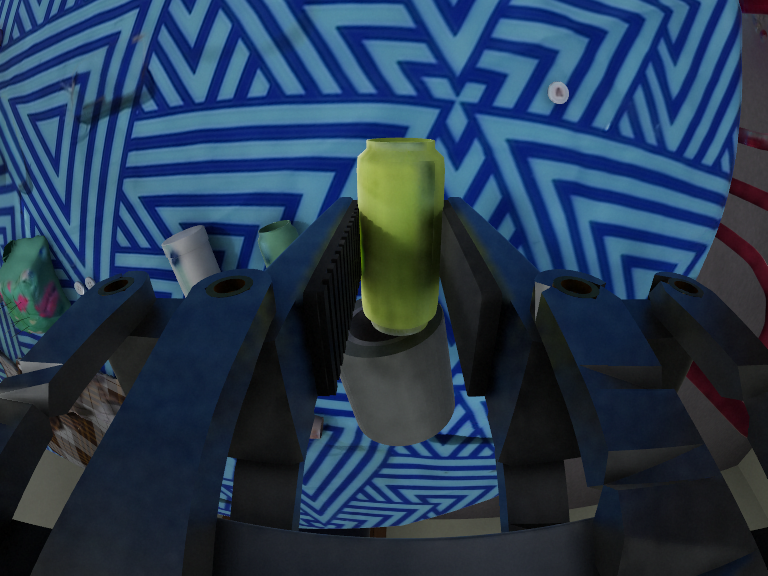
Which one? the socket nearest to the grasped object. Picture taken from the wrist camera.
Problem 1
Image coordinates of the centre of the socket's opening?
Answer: (383, 319)
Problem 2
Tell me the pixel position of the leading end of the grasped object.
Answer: (399, 319)
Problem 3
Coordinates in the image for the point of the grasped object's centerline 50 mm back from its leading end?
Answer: (400, 161)
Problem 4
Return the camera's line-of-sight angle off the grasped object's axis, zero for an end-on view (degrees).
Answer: 57.3°
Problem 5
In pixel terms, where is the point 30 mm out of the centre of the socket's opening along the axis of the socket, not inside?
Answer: (363, 238)
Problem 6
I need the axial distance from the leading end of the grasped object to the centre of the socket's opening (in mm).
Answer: 2.7 mm
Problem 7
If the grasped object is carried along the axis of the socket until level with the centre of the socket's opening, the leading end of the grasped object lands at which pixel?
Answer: (401, 326)
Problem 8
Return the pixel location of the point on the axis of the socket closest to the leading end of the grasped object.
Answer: (382, 313)
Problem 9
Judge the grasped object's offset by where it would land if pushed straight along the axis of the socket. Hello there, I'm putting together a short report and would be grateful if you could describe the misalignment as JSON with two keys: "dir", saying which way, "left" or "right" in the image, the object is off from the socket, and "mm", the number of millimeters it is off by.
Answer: {"dir": "right", "mm": 5.2}
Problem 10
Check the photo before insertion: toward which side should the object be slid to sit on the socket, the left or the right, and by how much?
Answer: The left, 5.2 mm
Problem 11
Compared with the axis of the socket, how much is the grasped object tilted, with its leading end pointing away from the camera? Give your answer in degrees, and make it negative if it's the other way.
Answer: 1.3
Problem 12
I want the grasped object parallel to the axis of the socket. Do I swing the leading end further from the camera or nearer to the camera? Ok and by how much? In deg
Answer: Nearer, 1.3°
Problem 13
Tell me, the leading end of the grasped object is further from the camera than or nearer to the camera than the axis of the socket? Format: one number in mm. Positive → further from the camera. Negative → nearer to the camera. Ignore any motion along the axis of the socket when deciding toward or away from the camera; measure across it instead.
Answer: -6.5
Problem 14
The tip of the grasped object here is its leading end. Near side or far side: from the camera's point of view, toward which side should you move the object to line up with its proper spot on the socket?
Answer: Far side
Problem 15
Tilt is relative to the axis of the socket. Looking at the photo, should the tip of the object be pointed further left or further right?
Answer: It should be pointed further right.
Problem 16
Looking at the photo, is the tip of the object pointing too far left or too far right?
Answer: It's pointing too far left.
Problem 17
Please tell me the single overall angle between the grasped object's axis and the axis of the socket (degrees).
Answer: 11.0°
